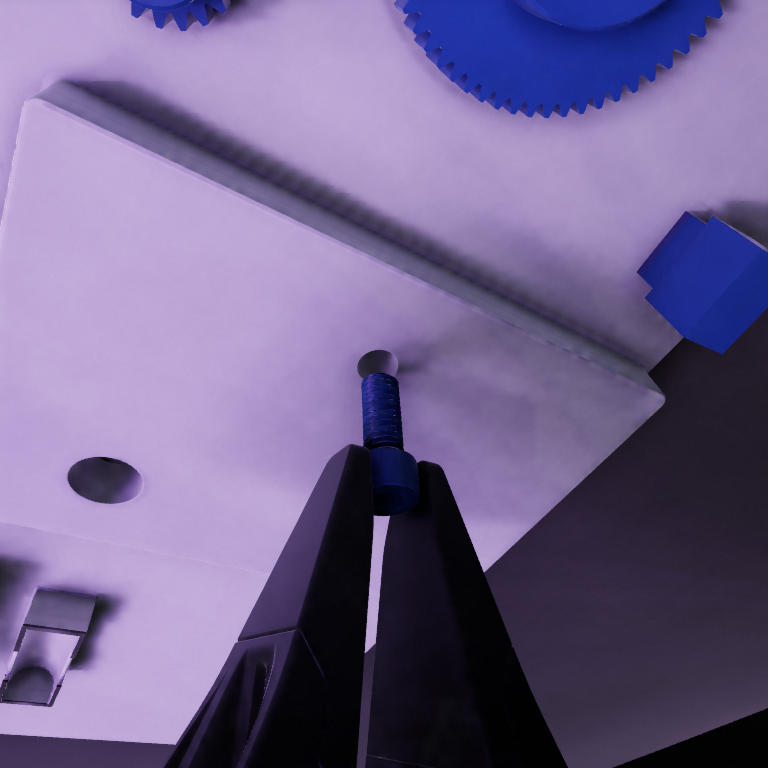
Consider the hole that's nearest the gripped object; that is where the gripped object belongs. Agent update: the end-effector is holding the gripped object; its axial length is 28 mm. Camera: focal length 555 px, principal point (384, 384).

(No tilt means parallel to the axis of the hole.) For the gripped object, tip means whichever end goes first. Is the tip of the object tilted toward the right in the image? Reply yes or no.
yes

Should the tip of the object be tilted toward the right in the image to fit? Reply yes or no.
no

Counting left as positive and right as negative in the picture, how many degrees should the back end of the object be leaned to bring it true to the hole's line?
-6°

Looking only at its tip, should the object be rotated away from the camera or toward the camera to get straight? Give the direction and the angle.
Away from the camera, 11°
